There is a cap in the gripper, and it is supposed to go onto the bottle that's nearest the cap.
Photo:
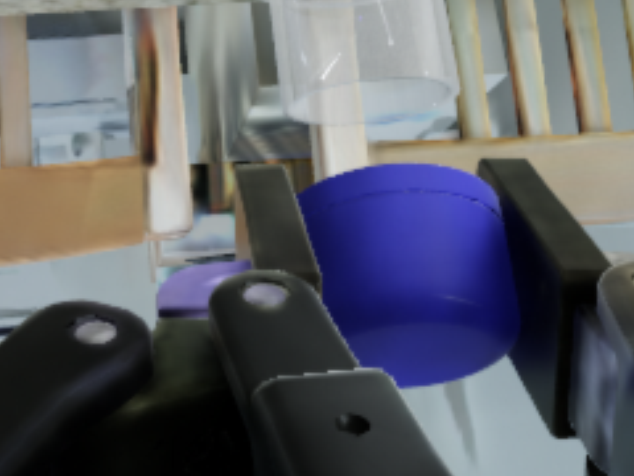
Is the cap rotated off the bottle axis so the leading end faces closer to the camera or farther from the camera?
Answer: Farther
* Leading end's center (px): (387,216)
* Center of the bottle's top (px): (370,101)
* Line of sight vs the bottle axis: 75°
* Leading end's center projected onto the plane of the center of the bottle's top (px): (370,102)
